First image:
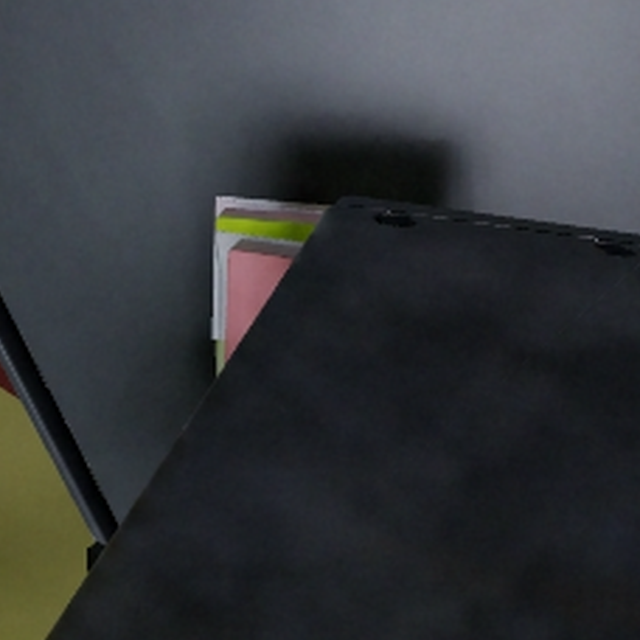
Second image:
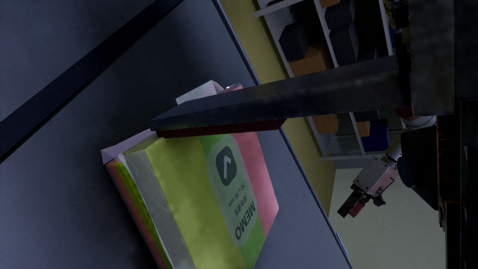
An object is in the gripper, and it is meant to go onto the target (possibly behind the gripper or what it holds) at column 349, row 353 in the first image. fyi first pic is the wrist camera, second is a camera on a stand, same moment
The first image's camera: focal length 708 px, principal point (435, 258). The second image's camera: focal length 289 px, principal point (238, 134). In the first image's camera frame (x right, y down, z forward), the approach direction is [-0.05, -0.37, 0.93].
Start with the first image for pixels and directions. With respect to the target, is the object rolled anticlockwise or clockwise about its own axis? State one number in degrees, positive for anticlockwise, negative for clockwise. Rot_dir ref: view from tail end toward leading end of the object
-2
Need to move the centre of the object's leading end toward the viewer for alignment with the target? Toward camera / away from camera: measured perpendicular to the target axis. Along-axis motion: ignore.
Yes
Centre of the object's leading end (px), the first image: (367, 378)
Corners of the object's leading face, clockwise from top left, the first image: (216, 226), (546, 273), (498, 510), (211, 469)
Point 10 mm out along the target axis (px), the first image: (347, 371)
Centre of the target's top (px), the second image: (215, 191)
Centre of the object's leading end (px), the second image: (216, 191)
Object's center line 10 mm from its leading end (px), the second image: (235, 190)
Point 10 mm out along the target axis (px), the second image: (231, 191)
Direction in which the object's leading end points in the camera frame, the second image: [-0.88, 0.13, 0.46]
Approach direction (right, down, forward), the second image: [-0.83, 0.10, 0.55]
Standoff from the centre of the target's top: 7 mm
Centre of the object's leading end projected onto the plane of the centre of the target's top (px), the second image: (205, 190)
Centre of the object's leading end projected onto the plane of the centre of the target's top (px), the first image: (368, 366)
